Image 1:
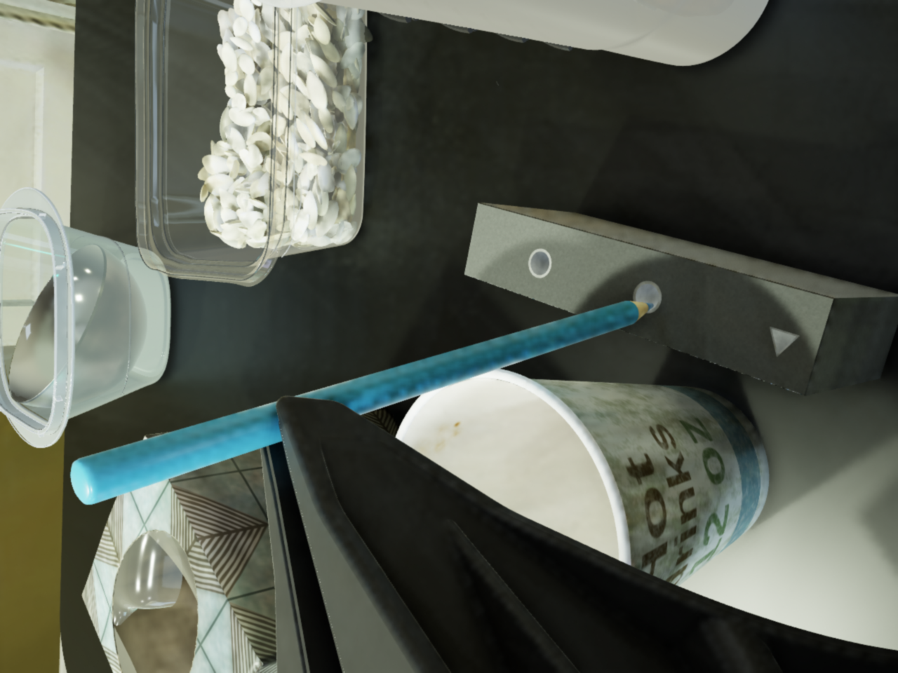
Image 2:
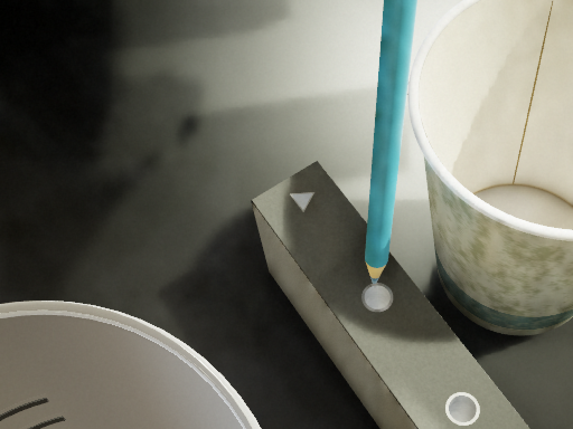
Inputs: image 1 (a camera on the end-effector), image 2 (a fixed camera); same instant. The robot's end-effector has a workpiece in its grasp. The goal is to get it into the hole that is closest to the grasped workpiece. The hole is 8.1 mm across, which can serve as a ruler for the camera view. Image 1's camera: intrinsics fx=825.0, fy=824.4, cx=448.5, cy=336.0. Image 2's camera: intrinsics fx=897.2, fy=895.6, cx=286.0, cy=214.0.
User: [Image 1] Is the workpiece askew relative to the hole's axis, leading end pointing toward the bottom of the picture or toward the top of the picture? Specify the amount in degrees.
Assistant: Up, 8°

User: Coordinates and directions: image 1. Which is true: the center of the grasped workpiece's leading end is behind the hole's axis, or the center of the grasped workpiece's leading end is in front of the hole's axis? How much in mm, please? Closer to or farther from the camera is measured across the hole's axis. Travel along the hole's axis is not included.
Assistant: In front, 3.2 mm

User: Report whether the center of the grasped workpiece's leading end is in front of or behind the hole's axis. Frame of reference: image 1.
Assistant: In front

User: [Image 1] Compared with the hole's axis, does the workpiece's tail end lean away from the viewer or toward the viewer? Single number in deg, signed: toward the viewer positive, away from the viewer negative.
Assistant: 3

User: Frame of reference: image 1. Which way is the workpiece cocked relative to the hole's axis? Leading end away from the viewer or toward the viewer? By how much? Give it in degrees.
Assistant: Away, 3°

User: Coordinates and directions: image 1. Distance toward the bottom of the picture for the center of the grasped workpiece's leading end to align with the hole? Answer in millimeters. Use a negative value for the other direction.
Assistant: -2.5

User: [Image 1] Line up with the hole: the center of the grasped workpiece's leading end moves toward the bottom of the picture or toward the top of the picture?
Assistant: Up

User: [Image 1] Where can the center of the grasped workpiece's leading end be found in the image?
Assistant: [652, 305]

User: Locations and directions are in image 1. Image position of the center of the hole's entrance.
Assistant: [647, 297]

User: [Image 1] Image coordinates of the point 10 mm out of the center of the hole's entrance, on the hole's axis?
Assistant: [629, 297]

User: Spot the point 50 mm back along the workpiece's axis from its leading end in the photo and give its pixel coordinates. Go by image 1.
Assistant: [558, 334]

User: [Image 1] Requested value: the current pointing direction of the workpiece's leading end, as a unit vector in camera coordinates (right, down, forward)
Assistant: [0.66, -0.18, 0.73]

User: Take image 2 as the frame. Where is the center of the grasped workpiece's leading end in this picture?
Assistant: [374, 282]

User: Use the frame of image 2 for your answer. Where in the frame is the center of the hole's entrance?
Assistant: [377, 297]

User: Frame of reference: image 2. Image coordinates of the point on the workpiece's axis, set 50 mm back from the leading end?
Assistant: [383, 188]

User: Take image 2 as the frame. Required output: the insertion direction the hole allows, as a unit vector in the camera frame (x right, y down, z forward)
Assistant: [0.09, 0.46, 0.88]

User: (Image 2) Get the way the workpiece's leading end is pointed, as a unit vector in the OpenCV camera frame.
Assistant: [0.03, 0.58, 0.82]

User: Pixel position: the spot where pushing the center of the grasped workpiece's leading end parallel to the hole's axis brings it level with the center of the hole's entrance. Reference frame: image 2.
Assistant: [374, 285]

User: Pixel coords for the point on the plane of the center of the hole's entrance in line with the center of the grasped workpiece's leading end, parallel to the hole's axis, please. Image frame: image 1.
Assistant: [656, 305]

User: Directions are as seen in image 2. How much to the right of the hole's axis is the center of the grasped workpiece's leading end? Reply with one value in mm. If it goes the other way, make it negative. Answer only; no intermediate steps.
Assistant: -1.0

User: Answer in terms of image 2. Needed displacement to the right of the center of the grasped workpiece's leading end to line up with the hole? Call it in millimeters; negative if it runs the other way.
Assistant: 1.0
